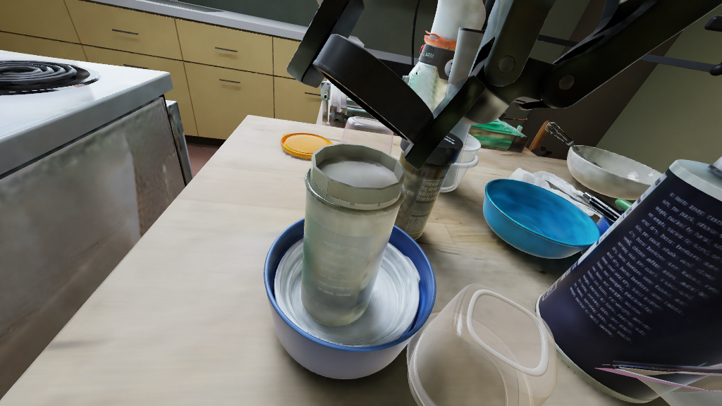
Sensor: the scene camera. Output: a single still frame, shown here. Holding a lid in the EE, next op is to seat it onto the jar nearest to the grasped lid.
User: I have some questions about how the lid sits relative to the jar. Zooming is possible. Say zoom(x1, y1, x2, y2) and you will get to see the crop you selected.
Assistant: zoom(270, 40, 470, 240)
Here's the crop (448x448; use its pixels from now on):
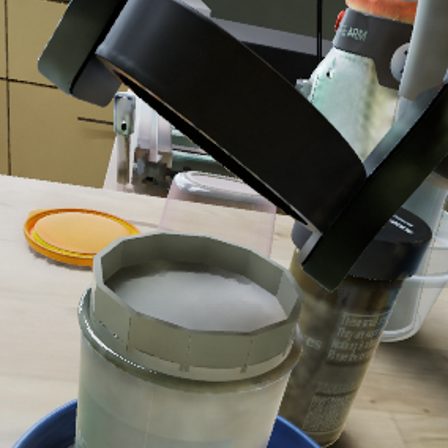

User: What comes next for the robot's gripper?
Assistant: Tilt the lid's back end 26° left and 19° closer to the camera, pivoting on its leading end. Move the lid 1.8 mm right and 0.8 mm farther from the camera. Then guide it straight on.

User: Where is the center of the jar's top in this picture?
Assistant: (199, 276)

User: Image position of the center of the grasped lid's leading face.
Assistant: (213, 152)

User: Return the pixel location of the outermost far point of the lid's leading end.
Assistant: (199, 148)

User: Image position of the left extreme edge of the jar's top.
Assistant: (94, 255)

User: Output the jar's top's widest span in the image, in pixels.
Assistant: 213

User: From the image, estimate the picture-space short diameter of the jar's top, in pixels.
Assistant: 99

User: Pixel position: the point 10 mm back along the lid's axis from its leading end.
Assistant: (247, 103)

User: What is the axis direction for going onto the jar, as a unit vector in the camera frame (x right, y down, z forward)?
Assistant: [-0.17, 0.80, 0.58]

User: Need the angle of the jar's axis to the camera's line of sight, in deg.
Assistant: 63

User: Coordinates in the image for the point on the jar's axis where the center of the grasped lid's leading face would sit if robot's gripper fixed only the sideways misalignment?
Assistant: (223, 152)

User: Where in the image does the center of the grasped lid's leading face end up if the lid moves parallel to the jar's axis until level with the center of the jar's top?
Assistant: (191, 276)
